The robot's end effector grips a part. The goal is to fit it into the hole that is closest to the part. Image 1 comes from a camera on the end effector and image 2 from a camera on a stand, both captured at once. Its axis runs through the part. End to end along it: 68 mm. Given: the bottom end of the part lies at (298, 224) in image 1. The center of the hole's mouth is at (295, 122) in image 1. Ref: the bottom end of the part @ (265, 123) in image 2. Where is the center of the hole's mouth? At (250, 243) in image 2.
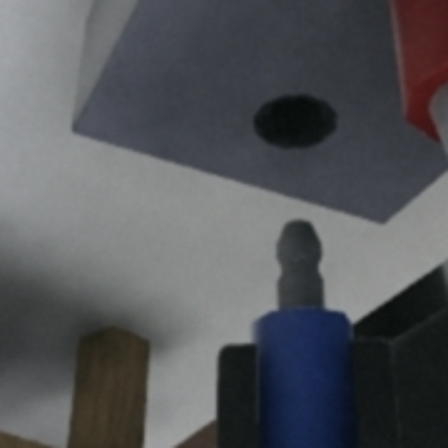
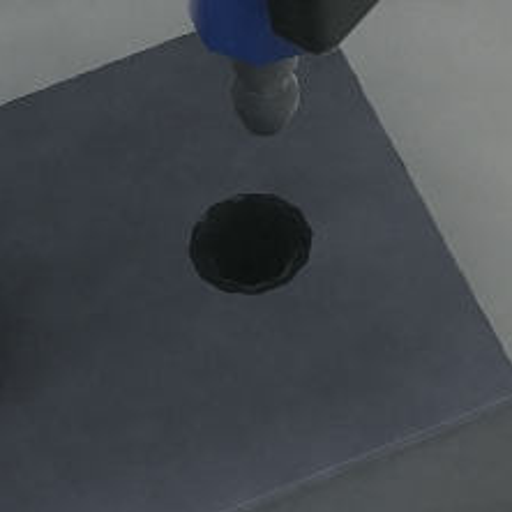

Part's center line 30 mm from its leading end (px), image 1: (304, 393)
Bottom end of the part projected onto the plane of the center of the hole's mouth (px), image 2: (281, 211)
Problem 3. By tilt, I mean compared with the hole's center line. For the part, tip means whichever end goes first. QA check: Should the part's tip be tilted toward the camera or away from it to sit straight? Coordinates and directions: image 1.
The tip should be tilted 8° away from the camera.
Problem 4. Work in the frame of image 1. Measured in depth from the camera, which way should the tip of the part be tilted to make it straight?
Away from the camera
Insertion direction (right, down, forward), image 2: [0.09, 0.52, 0.85]
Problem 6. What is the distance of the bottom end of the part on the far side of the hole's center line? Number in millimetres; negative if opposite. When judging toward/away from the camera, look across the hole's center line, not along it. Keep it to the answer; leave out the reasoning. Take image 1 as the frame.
+5.9
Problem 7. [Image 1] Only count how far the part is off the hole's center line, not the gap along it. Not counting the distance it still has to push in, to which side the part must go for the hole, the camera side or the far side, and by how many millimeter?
To the camera side, 5.9 mm.
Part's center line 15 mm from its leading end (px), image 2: (263, 32)
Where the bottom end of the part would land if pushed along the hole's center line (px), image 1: (294, 143)
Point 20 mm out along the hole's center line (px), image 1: (299, 215)
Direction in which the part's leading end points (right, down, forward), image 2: [0.00, 0.62, 0.79]
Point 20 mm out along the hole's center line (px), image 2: (231, 145)
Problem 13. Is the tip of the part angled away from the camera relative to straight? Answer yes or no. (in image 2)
no
